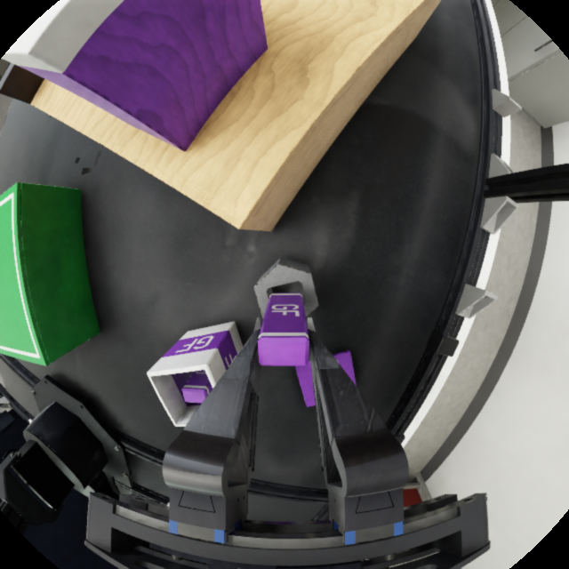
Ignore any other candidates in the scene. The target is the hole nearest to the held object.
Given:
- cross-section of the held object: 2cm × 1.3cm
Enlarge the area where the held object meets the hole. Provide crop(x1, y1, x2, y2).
crop(250, 260, 350, 360)
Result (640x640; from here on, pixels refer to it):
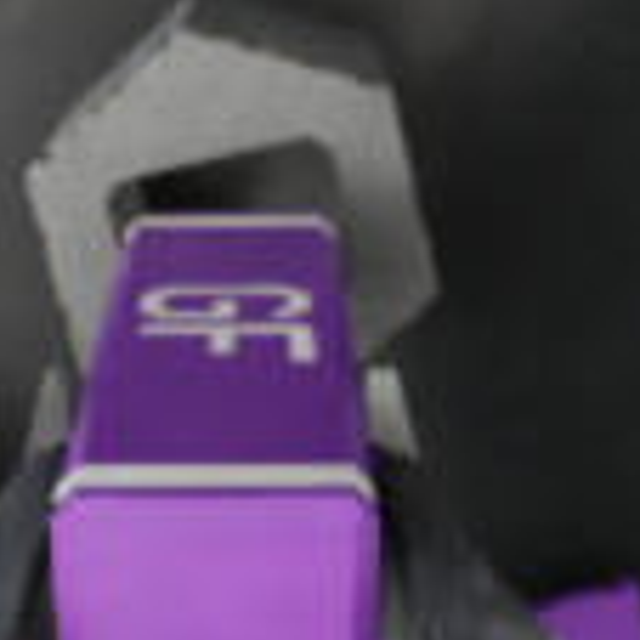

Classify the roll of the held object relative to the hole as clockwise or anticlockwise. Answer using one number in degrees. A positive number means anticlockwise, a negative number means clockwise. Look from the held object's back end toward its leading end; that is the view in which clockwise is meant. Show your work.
Across its leading end, its midline runs from (130, 272) to (333, 270)
Matched to the hole, that would run from (133, 294) to (330, 248)
So it's rolled about 13° clockwise
Final answer: -13

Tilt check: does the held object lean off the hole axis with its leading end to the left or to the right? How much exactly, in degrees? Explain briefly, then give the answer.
Leading end at (231, 271)
50 mm back along its center line: (219, 499)
If it were straight, that would be at (214, 469)
The difference has a component of 5.4 px to the right
At about 14.55 px/mm, that's 5.4 / 14.55 = 0.4 mm
Its back end leans asin(0.4 / 50) = 0° that way
Final answer: 0°

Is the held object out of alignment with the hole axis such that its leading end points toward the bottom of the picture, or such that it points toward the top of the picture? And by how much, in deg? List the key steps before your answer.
Leading end at (231, 271)
50 mm back along its center line: (219, 499)
If it were straight, that would be at (214, 469)
The difference has a component of 30.8 px toward the bottom of the picture
At about 13.26 px/mm, that's 30.8 / 13.26 = 2.3 mm
Its back end leans asin(2.3 / 50) = 3° that way, so its leading end points toward the top of the picture
Final answer: Up, 3°

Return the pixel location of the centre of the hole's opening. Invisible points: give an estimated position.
(233, 237)

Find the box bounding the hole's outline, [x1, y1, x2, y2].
[100, 131, 364, 339]

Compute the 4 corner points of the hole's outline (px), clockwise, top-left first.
(100, 185), (326, 131), (364, 288), (142, 339)

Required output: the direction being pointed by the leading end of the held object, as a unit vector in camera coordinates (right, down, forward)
[0.02, -0.25, 0.97]

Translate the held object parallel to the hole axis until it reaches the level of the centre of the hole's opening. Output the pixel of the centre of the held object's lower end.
(234, 239)
